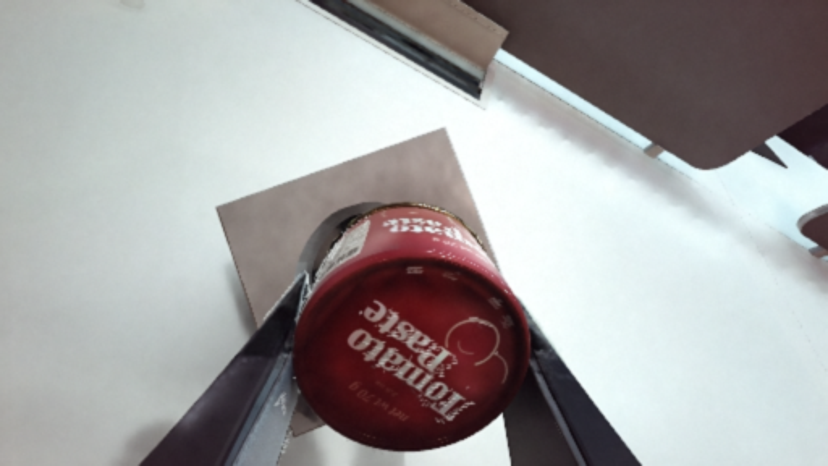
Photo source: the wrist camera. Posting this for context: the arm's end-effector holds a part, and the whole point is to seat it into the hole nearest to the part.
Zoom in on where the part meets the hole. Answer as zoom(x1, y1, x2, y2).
zoom(230, 116, 580, 466)
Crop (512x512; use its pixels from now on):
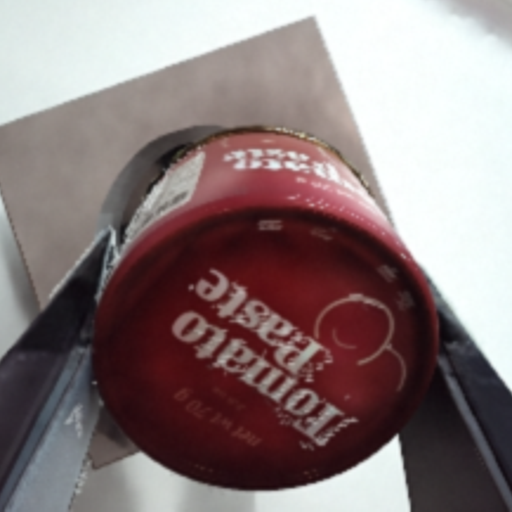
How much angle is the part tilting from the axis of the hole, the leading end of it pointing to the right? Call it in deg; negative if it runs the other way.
-0.8
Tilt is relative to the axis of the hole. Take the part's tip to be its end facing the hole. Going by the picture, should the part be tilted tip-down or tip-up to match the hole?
tip-down
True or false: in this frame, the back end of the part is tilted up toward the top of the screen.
False
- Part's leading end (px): [259, 245]
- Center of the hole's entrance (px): [211, 239]
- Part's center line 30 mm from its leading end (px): [265, 327]
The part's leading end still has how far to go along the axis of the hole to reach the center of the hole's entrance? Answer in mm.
Hard to tell from nearly end-on: roughly 11 to 24 mm. A side view would help.
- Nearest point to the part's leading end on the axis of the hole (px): [207, 243]
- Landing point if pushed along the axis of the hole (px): [257, 240]
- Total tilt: 22.0 degrees
